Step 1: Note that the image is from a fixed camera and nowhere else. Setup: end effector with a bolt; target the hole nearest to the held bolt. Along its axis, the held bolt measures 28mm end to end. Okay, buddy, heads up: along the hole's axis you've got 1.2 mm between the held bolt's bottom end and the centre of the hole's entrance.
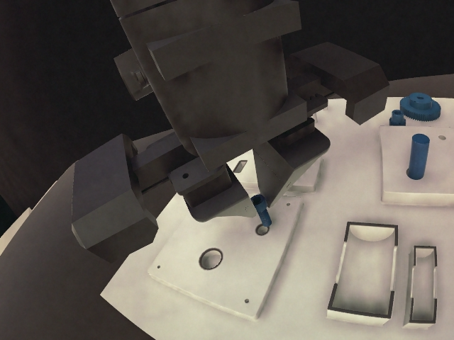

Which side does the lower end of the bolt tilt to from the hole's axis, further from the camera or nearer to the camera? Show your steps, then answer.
Lower end at [267, 223]
20 mm back along its center line: [260, 206]
If it were straight, that would be at [261, 207]
The difference has a component of 1.6 px further from the camera
At about 0.9 px/mm, that's 1.6 / 0.9 = 1.8 mm
Its top leans asin(1.8 / 20) = 5° that way, so its lower end points nearer to the camera
So: Nearer

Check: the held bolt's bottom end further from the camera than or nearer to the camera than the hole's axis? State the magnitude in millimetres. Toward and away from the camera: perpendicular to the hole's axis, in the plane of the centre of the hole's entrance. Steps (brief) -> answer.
Lower end at [267, 223], hole at [262, 229]
Gap along the axis ≈ 1.2 mm
Pushed straight in, it lands at [267, 224]
Its miss has a component of 2.8 px further from the camera
Scale that way ≈ 0.91 px/mm
Offset = 2.8 / 0.91 = 3.1 mm
So: 3.1 mm further

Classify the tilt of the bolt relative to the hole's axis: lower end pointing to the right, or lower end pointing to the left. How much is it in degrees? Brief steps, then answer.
Lower end at [267, 223]
20 mm back along its center line: [260, 206]
If it were straight, that would be at [261, 207]
The difference has a component of 1.0 px to the left
At about 1.29 px/mm, that's 1.0 / 1.29 = 0.8 mm
Its top leans asin(0.8 / 20) = 2° that way, so its lower end points to the right
So: 2° right

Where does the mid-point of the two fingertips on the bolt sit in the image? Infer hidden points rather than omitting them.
[258, 209]

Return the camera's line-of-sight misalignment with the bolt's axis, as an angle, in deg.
46
